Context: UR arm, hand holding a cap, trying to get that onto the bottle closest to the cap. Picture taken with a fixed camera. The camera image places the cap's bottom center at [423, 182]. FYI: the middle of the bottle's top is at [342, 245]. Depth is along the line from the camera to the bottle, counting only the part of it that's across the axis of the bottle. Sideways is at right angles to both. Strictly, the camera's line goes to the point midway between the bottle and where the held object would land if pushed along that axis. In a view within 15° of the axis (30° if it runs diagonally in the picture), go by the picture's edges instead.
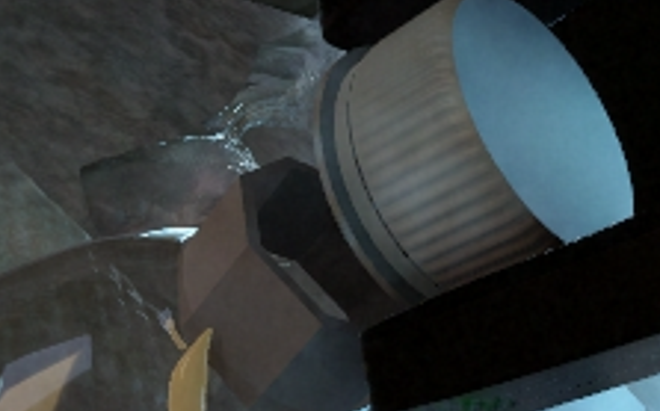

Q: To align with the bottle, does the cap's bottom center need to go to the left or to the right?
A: left
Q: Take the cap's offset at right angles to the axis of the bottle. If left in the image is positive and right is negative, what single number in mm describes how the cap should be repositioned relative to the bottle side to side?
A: +2.0 mm
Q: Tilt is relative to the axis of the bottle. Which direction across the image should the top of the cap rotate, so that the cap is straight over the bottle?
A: Left
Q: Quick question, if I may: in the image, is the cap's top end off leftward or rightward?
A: It is off 17° rightward.
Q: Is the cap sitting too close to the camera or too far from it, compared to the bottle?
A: Too far
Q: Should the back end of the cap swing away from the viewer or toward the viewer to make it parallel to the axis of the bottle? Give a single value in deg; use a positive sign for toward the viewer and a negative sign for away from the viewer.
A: -12
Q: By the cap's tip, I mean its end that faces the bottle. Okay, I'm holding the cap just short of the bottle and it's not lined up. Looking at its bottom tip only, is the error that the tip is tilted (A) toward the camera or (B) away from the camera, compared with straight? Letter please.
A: B
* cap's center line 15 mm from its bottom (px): [543, 118]
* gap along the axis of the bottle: 8.2 mm
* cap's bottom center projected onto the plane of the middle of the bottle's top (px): [377, 236]
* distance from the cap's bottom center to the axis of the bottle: 6.5 mm
